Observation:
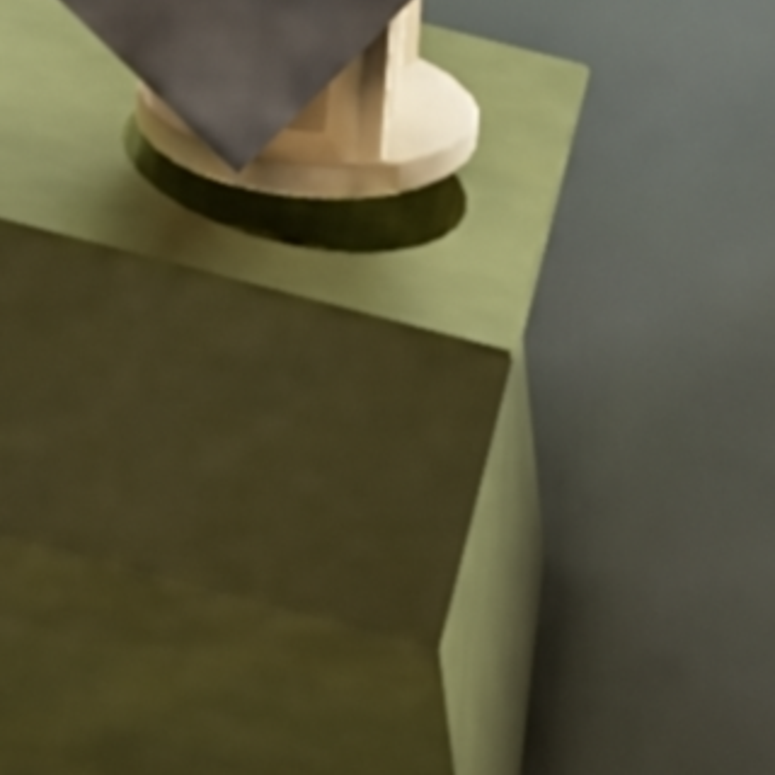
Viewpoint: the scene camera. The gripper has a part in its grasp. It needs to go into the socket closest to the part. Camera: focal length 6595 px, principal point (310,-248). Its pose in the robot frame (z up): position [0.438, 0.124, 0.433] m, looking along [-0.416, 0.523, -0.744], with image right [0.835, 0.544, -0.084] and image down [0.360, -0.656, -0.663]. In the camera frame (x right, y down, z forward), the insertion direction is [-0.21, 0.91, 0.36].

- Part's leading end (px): (304,129)
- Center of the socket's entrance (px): (295,168)
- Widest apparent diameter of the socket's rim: 352 px
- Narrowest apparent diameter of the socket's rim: 148 px
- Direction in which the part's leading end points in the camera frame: [-0.08, 0.94, 0.34]
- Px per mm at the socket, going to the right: 14.2
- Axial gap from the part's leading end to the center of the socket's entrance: 4.8 mm
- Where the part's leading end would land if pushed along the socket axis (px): (290,190)

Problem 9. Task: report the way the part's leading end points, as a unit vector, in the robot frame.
[0.13, -0.48, -0.87]

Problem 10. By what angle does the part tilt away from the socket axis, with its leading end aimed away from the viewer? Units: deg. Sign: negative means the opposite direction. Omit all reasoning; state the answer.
-1.3

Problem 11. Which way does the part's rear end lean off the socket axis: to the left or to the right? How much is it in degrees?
Left, 7.5°

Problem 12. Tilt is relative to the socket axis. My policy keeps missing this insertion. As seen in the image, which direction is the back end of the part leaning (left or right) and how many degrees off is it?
Left, 7.5 degrees

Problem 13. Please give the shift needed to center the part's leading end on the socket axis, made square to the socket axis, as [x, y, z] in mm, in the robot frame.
[-1.7, 2.9, -1.8]

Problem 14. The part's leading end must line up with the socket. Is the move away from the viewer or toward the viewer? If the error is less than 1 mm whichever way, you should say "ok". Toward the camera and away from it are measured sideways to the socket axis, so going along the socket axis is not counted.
Away

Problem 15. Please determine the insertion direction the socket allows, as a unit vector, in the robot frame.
[0.00, -0.52, -0.86]
